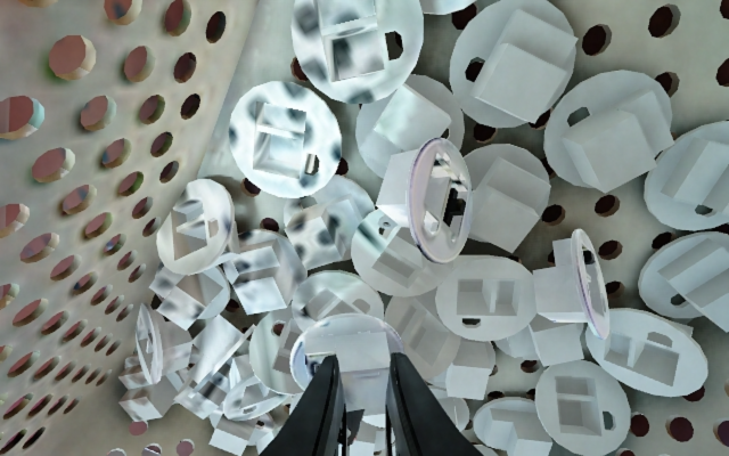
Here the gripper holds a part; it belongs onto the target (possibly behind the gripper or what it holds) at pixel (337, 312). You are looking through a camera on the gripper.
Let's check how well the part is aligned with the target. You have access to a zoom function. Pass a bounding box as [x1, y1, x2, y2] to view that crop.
[260, 220, 490, 450]
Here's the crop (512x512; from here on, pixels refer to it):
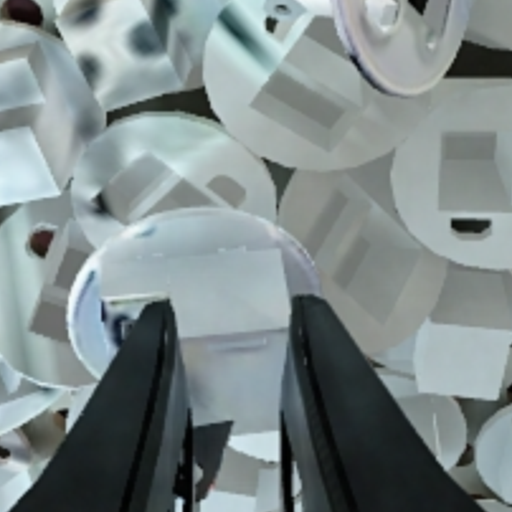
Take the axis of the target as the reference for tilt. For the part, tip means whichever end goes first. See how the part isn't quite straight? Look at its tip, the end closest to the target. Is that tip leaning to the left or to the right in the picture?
Left
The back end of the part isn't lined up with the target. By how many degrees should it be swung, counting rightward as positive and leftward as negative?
-11°
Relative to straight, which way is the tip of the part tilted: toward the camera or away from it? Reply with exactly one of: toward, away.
away
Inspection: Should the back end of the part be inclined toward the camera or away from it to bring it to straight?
The back end should be inclined 4° away from the camera.
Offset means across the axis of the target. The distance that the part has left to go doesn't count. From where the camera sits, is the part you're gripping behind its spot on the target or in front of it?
In front
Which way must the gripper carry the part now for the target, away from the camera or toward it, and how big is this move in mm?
Away from the camera, 2.7 mm.
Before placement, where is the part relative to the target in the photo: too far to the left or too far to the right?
It's too far to the right.
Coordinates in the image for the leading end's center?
(196, 302)
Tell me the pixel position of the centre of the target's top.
(172, 205)
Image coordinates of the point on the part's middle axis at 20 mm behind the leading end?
(206, 433)
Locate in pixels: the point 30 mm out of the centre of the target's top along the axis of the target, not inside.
(128, 356)
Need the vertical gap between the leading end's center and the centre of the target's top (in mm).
21.2 mm
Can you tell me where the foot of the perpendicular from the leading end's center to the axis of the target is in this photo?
(143, 304)
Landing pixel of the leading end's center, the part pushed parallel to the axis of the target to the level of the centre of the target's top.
(216, 202)
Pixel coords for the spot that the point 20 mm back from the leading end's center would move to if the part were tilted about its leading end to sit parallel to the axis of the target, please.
(168, 436)
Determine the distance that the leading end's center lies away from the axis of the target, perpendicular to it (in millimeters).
7.3 mm
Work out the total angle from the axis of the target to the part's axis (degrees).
12 degrees
